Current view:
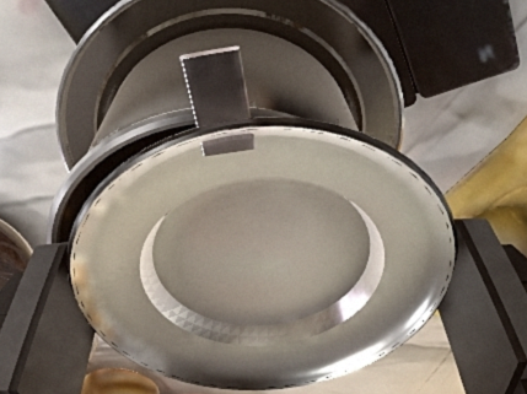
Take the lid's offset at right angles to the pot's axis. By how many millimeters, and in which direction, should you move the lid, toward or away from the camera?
6.0 mm away from the camera
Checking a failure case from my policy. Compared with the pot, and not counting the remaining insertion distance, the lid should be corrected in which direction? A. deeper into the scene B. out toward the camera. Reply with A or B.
A
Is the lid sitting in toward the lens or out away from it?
in
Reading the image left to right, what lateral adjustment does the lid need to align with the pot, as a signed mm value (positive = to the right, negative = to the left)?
-6.9 mm
